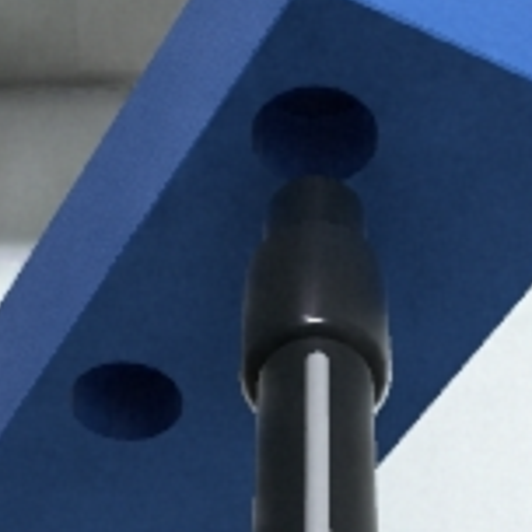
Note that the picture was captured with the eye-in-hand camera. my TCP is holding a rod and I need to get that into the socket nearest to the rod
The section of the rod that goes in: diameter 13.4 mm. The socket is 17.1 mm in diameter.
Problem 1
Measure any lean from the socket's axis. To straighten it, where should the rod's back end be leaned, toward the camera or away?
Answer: It should be leaned away from the camera.
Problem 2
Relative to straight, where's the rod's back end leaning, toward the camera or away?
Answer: It's leaning toward the camera.
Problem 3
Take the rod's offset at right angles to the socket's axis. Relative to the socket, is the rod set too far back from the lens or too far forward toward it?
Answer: Too far back from the lens, 6 mm.
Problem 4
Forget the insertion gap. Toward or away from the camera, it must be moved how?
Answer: Toward the camera
